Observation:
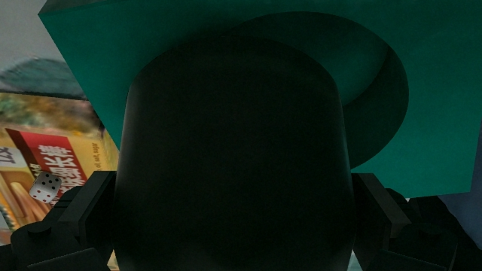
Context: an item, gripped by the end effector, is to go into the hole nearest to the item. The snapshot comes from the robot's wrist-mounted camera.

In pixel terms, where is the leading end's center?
[234, 120]
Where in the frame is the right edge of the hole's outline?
[406, 112]
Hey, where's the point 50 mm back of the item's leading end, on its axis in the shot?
[234, 248]
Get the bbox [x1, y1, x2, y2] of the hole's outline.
[182, 11, 408, 182]
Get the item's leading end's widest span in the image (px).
217 px
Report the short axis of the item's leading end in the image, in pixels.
144 px
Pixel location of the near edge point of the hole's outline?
[300, 10]
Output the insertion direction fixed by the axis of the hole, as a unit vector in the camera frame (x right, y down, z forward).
[0.04, -0.70, 0.71]
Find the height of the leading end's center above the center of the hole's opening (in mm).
5 mm
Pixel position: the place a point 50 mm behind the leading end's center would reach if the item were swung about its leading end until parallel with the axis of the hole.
[224, 239]
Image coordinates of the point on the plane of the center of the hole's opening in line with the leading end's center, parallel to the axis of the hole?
[234, 111]
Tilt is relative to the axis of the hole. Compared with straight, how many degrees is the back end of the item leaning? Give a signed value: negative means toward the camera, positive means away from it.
+6°
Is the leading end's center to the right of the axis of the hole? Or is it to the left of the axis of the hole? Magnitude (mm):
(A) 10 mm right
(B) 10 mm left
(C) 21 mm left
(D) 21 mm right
C
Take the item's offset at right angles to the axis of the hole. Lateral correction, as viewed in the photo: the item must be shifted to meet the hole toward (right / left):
Right
